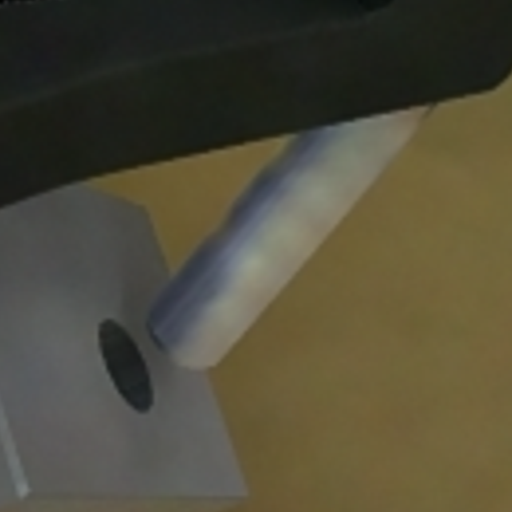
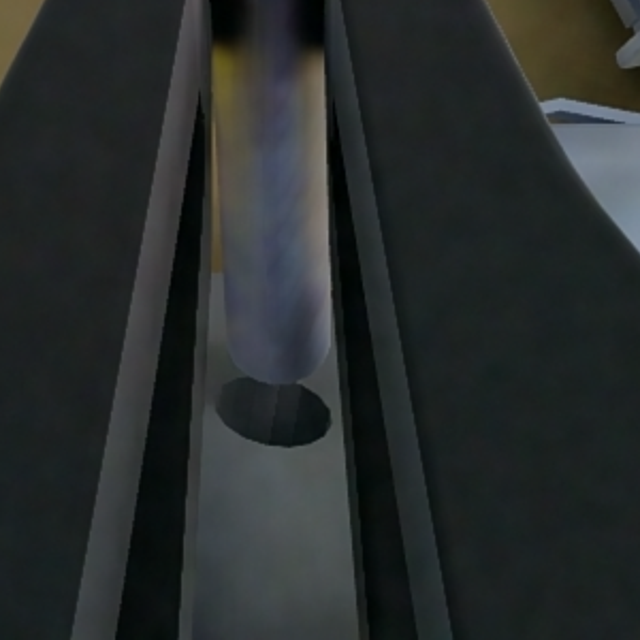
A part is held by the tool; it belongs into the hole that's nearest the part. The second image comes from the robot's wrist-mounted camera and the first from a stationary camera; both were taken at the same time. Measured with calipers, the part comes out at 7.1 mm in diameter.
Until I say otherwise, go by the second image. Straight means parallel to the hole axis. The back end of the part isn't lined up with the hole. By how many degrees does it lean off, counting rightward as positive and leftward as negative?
-7°
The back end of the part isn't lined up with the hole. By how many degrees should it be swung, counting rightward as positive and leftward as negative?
+7°
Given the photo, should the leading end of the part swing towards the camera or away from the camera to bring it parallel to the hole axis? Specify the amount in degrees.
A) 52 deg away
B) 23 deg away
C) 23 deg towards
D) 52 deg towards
C
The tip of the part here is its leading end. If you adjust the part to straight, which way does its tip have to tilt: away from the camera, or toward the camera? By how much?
Toward the camera, 23 degrees
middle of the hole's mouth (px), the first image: (126, 365)
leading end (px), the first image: (177, 341)
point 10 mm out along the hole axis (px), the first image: (233, 316)
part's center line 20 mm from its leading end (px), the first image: (327, 162)
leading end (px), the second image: (278, 347)
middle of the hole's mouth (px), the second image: (273, 410)
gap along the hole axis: 5 mm
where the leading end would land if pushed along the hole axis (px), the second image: (268, 407)
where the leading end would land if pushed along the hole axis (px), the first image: (127, 364)
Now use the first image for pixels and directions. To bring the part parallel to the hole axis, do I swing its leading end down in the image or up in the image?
up
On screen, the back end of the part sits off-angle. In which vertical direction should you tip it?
Down
